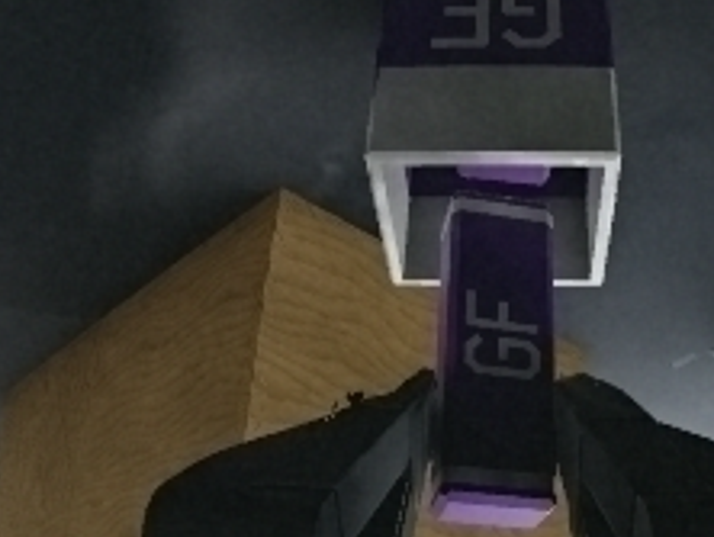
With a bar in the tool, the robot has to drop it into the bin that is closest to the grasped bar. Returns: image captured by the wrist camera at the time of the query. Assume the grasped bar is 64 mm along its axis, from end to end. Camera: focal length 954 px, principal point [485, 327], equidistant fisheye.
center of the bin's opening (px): [494, 227]
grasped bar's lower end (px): [496, 210]
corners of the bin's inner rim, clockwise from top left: [380, 165], [605, 165], [590, 281], [402, 280]
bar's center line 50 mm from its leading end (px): [493, 440]
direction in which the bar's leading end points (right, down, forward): [0.02, -0.87, 0.50]
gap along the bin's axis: 3.7 mm
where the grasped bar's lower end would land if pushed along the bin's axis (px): [496, 196]
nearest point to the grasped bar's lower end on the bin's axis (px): [494, 242]

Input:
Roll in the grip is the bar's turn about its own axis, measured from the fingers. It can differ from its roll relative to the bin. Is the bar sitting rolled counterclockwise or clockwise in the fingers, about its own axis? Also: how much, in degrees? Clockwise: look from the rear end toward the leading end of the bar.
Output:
clockwise, 14 deg

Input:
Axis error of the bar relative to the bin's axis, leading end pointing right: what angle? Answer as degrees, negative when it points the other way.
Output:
0

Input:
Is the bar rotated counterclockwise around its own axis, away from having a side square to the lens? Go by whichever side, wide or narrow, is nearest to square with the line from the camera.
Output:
no

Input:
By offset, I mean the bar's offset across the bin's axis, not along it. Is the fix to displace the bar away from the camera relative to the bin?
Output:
Yes

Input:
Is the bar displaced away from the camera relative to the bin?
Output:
No
